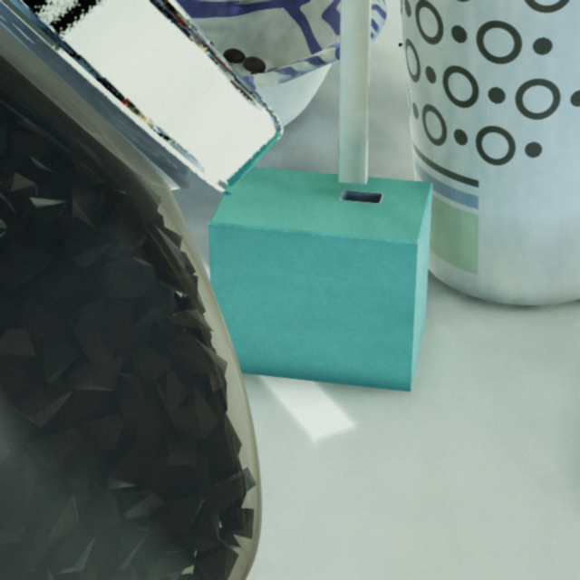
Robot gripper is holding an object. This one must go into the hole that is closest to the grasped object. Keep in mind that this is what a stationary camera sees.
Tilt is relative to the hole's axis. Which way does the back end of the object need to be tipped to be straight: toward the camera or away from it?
The back end needs to be tipped toward the camera.
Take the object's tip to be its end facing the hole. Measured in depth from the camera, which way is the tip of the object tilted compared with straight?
Toward the camera
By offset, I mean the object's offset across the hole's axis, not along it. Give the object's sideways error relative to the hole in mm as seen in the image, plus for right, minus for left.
-2 mm
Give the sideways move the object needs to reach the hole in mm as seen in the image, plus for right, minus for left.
+2 mm
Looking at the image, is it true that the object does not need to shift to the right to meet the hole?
No
